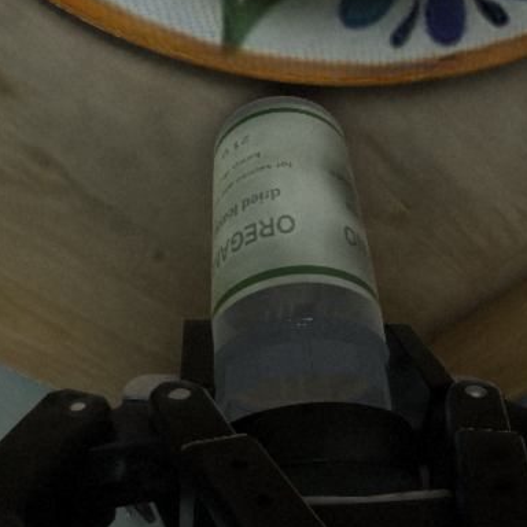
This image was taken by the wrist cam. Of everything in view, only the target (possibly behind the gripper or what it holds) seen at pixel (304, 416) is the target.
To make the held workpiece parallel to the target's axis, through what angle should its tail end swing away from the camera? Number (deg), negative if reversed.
0.1
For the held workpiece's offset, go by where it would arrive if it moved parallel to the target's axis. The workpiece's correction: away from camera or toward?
Away from the camera.
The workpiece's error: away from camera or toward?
Toward the camera.
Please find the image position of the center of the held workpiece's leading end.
(308, 453)
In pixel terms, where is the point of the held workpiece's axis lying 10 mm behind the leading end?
(312, 492)
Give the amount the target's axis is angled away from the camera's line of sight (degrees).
62.0
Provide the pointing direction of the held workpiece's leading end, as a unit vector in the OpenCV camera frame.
[-0.01, -0.69, 0.72]
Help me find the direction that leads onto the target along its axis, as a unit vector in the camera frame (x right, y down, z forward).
[0.00, -0.69, 0.72]
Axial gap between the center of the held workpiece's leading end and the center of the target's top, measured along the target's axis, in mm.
12 mm
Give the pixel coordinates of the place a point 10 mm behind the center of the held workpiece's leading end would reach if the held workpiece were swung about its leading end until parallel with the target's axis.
(312, 492)
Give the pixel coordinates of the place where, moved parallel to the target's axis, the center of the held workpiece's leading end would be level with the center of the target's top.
(304, 410)
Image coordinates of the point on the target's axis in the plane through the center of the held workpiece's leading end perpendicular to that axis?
(308, 458)
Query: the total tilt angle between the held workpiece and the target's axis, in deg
0.2
